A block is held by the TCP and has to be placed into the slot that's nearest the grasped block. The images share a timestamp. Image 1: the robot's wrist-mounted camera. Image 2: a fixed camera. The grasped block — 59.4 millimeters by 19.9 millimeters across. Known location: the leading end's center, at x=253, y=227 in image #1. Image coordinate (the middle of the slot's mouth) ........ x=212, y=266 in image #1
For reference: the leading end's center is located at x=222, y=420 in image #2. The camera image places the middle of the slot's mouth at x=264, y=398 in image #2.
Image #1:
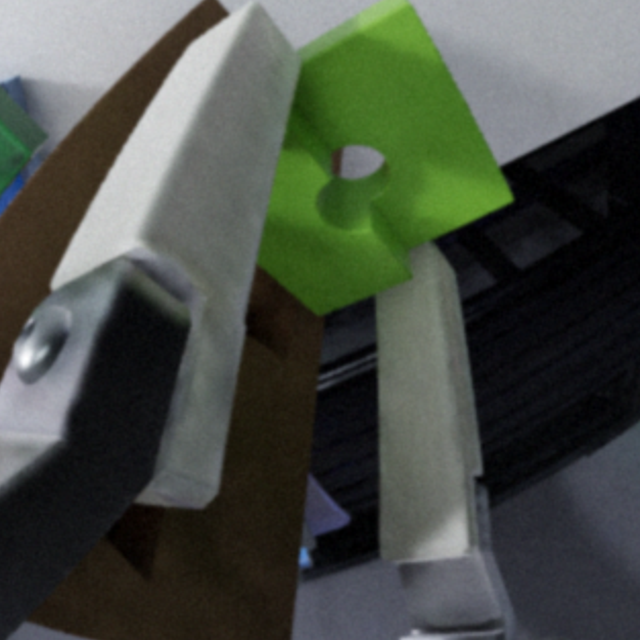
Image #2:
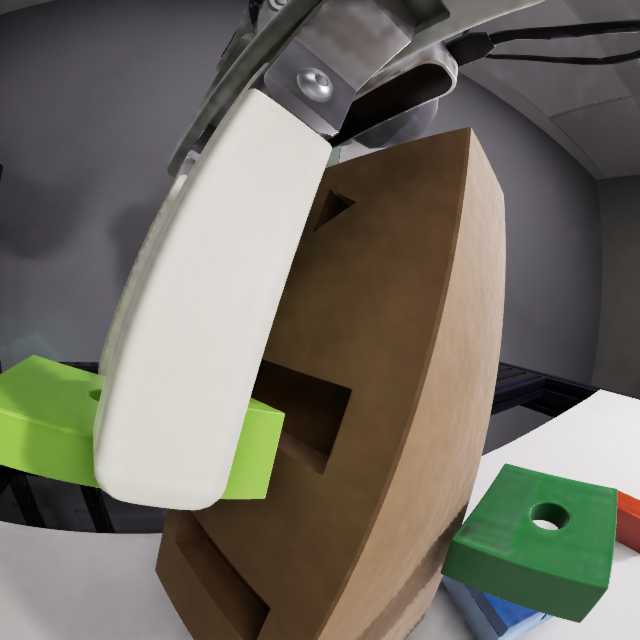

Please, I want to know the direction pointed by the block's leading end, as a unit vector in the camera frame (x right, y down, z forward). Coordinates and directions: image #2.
[0.74, 0.29, 0.60]
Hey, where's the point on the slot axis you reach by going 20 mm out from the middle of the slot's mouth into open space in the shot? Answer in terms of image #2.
x=206, y=382
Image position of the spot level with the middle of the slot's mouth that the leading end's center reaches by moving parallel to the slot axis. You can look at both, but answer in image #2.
x=252, y=425
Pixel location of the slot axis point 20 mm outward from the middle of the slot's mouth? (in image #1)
x=269, y=236
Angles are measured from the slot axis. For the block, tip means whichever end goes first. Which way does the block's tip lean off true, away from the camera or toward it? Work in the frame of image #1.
Toward
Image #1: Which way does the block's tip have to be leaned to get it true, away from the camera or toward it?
Away
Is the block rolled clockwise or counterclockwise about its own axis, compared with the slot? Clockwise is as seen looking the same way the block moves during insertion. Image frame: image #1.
counterclockwise
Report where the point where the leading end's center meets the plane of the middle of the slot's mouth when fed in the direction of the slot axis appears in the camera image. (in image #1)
x=224, y=242
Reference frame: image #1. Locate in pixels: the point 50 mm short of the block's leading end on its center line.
x=432, y=137
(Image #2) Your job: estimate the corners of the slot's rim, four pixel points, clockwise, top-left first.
x=231, y=347, x=352, y=389, x=322, y=475, x=213, y=401
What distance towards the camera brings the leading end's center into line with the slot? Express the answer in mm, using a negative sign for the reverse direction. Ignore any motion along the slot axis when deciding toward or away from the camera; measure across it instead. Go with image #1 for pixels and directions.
8.9
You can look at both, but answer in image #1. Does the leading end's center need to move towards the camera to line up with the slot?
yes
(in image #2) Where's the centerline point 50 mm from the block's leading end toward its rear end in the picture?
x=45, y=379
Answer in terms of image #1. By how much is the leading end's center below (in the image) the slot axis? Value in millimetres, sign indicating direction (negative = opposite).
-3.9
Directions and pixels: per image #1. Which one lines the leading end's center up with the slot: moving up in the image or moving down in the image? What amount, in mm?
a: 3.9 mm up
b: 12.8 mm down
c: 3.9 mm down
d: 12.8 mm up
c
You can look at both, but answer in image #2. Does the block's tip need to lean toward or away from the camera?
It needs to lean away from the camera.
